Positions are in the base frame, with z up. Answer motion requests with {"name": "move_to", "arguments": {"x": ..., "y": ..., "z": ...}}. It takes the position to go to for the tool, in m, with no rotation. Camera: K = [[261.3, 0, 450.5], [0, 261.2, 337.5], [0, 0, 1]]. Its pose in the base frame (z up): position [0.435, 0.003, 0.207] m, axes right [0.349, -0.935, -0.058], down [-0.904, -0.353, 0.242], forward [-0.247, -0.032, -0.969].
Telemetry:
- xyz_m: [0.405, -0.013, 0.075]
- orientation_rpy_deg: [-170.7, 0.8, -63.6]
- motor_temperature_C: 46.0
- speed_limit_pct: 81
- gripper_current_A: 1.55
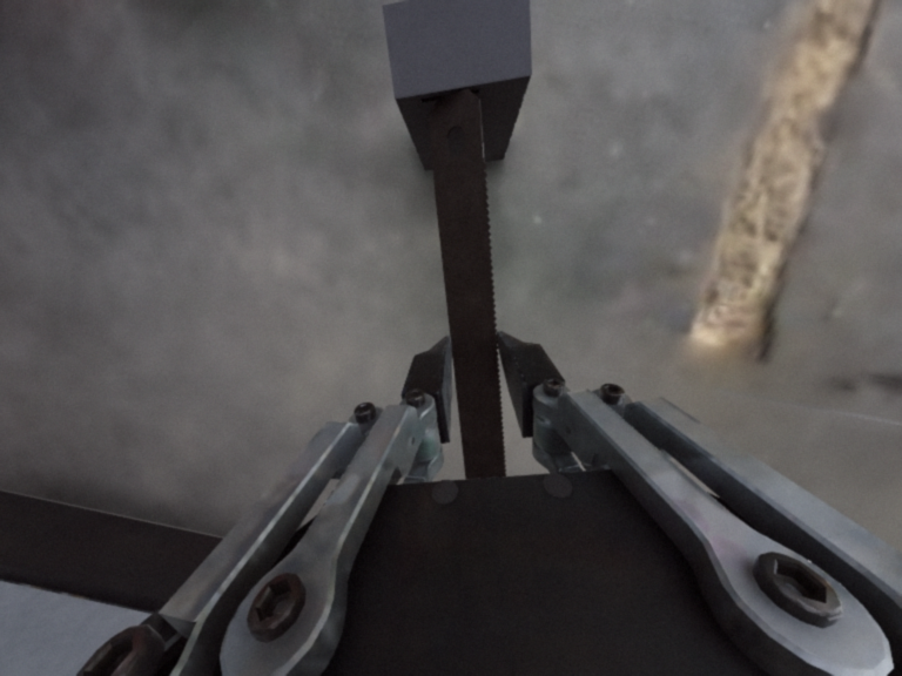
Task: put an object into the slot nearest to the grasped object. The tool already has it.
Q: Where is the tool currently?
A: [0.405, -0.013, 0.075]

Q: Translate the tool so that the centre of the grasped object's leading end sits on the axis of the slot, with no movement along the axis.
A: {"name": "move_to", "arguments": {"x": 0.405, "y": -0.012, "z": 0.075}}
